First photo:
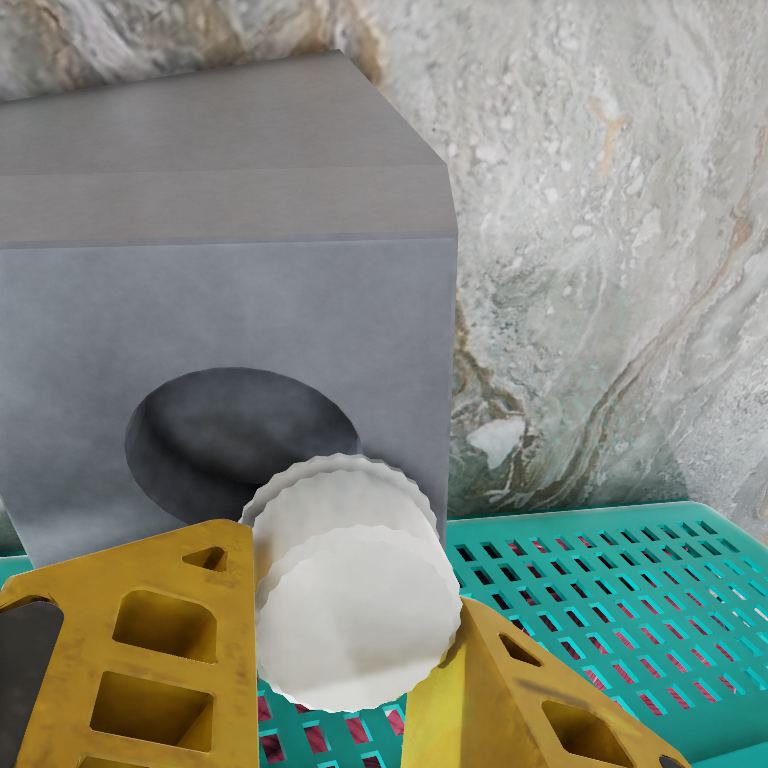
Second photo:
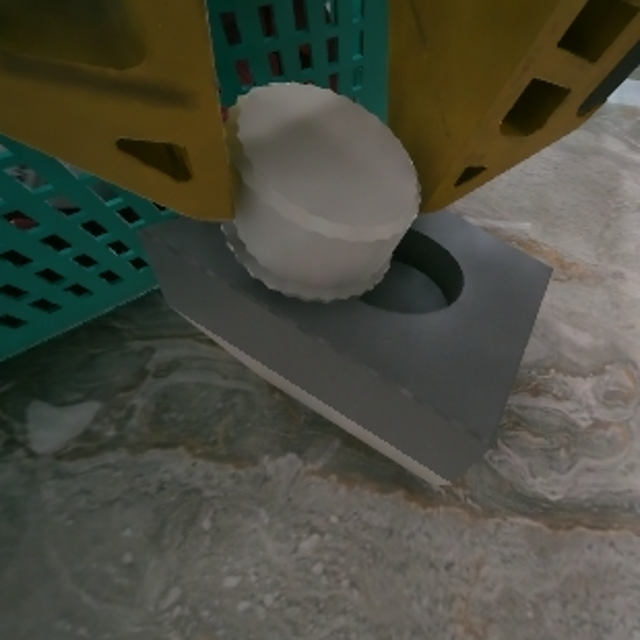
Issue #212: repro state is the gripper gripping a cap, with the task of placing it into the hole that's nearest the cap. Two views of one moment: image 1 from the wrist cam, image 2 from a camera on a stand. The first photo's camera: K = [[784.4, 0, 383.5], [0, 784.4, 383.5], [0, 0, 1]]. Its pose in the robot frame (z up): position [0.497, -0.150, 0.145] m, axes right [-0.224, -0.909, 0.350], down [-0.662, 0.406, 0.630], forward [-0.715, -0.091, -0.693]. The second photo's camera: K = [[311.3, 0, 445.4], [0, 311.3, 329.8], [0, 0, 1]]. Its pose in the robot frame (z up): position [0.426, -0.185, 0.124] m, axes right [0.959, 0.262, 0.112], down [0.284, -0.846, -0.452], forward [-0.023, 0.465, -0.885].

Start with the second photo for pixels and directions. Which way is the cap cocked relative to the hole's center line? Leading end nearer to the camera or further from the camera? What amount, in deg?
Further, 20°

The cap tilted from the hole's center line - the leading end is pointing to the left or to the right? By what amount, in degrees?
Left, 11°

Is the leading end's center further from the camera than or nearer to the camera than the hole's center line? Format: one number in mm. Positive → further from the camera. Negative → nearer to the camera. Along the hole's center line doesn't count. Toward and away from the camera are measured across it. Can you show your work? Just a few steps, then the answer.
The second photo: leading end at (316, 231), hole at (396, 261)
The first photo: leading end at (336, 548), hole at (245, 460)
Let g be the gap along the axis, d the offset away from the second photo's camera, and s the offset to the right in the second photo
s ≈ -18.3 mm
In the second photo it looks 1.2 mm out along the axis: 0.82 g + 0.57 d + 0.08 s = 1.2
In the first photo it looks 16.4 mm across the axis (right is positive): -0.7 d - 0.71 s = 16.4
Solving: g = 6.6 mm, d = -4.9 mm
=> -4.9
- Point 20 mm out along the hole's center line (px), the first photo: (226, 565)
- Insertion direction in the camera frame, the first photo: [-0.01, -0.63, 0.78]
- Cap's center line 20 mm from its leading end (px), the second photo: (338, 158)
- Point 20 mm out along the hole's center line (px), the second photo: (416, 184)
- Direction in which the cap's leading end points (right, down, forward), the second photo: [-0.50, 0.33, 0.80]
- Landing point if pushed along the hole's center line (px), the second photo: (315, 256)
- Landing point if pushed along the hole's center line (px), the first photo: (337, 517)
